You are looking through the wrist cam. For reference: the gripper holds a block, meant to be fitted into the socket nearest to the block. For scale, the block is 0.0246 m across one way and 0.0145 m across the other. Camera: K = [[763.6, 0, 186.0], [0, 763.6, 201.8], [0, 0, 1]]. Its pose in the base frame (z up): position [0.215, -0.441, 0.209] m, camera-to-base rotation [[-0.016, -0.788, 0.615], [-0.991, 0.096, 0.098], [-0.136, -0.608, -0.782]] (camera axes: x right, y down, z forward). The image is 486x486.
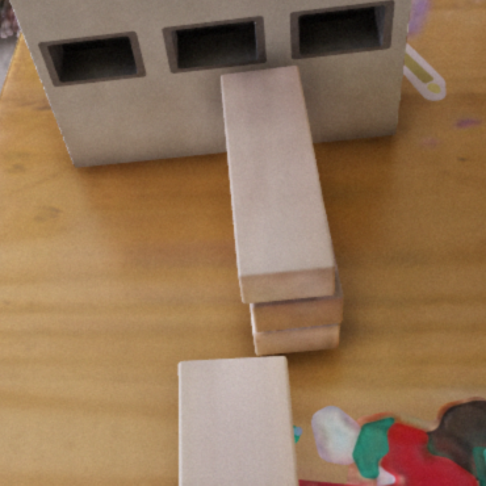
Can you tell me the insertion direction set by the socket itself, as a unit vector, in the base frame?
[1.00, 0.00, 0.00]
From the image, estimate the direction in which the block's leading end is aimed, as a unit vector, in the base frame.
[1.00, -0.01, 0.05]
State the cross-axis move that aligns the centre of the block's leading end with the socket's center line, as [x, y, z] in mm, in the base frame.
[0.0, -0.6, 6.4]
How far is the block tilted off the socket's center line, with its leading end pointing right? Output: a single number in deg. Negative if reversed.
0.5
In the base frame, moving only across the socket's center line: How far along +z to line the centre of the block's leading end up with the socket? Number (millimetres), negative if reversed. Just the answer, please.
6.4
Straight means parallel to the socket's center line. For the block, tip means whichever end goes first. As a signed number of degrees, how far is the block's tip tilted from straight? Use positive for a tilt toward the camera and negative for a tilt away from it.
+2.7°
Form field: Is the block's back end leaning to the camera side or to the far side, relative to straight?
The back end leans 2.7° to the far side.
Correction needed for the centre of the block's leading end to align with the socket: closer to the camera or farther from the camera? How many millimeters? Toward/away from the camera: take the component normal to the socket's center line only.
Closer, 6.4 mm
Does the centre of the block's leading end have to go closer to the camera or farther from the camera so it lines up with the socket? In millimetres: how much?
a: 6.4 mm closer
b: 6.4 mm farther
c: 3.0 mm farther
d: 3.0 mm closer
a
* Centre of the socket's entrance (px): (215,45)
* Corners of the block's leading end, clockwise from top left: (177,360), (286,354), (286,379), (184,384)
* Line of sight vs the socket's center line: 40.5 degrees
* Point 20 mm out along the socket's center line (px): (218,90)
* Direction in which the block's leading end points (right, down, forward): [-0.01, -0.82, 0.58]
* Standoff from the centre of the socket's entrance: 106.8 mm
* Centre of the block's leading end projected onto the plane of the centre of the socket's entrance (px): (215,61)
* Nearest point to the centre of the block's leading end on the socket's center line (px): (233,357)
